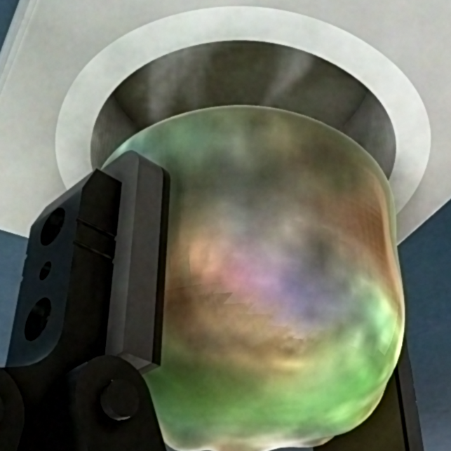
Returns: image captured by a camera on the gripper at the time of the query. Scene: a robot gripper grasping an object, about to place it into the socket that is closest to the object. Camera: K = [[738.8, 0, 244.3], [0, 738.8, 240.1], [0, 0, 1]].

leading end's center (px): [240, 203]
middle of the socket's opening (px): [243, 165]
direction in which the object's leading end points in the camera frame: [-0.02, -0.82, 0.57]
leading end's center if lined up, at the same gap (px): [243, 182]
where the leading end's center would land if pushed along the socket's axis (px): [240, 186]

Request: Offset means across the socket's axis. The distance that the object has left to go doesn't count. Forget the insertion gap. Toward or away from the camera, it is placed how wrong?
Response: Too far away from the camera

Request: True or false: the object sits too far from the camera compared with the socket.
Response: True

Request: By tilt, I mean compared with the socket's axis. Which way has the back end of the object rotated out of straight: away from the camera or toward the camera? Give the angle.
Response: Away from the camera, 4°

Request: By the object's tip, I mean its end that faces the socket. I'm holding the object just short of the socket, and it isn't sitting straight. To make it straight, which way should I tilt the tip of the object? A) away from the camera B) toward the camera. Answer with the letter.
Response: A
